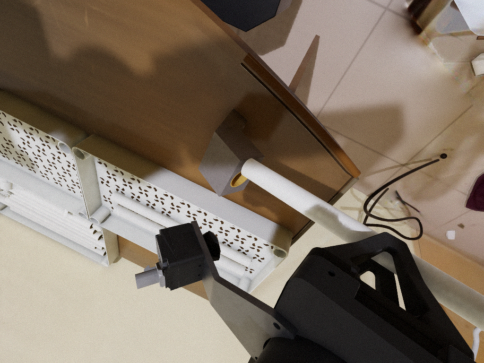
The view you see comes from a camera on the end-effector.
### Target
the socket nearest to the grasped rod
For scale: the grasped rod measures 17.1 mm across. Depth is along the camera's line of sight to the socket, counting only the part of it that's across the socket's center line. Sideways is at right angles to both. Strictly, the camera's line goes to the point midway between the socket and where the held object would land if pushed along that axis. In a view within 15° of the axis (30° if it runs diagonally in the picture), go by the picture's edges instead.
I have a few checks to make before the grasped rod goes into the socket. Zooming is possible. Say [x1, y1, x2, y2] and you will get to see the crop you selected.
[190, 90, 330, 230]
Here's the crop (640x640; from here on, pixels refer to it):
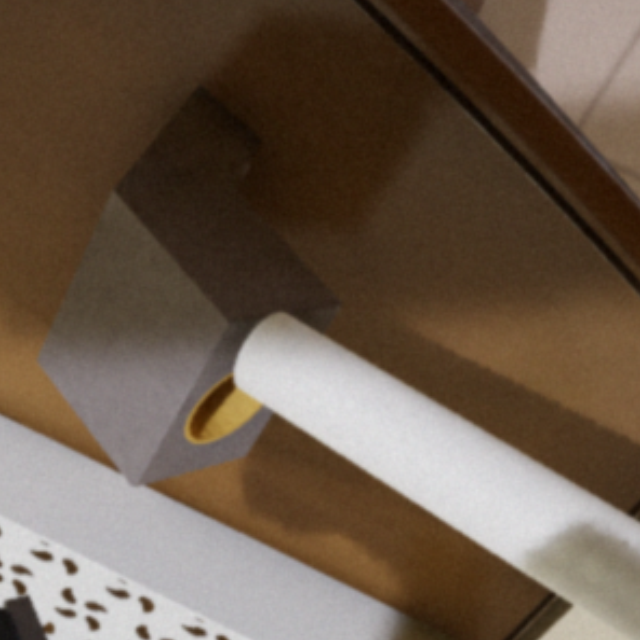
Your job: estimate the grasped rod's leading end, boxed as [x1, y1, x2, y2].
[233, 312, 292, 390]
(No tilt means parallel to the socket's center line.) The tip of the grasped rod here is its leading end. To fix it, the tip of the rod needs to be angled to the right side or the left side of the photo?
It needs to be angled to the right side.
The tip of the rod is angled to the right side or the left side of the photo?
It is angled to the left side.
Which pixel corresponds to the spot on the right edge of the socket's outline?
[271, 369]
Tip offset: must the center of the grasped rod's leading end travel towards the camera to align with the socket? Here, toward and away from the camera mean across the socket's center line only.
No
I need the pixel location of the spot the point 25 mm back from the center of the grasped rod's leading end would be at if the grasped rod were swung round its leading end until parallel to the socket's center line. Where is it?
[344, 443]
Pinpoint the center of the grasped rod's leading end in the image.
[263, 351]
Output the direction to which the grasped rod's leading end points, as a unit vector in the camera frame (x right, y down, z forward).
[-0.74, -0.49, 0.45]
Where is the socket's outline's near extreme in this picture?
[216, 387]
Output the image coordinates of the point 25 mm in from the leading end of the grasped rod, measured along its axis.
[366, 415]
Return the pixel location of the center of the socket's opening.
[232, 403]
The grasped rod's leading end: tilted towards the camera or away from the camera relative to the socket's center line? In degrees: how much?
3° away
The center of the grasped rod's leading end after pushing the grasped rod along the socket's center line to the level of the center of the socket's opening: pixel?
[251, 338]
